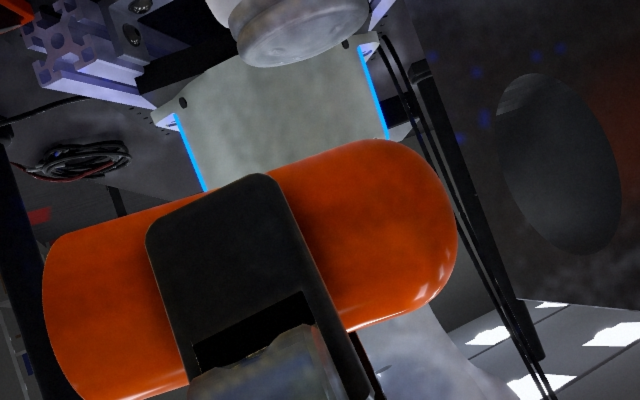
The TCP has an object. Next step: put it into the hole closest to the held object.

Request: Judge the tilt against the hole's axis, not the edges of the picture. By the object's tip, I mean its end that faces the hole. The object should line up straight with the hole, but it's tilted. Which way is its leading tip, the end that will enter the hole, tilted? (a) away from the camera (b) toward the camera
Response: b
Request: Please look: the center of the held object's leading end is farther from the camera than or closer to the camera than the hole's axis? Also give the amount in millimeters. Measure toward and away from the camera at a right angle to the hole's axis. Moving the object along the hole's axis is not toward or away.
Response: closer, 3.0 mm
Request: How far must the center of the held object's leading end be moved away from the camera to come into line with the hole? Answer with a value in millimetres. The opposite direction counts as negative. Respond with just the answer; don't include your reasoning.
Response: 3.0
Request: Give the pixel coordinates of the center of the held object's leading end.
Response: (448, 201)
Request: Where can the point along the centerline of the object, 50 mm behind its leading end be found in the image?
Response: (185, 292)
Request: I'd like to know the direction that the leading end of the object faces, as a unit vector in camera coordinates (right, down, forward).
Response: [0.94, -0.33, -0.07]
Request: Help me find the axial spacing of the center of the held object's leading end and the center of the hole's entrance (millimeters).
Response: 22.6 mm
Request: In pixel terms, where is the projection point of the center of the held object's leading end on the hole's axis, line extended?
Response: (443, 205)
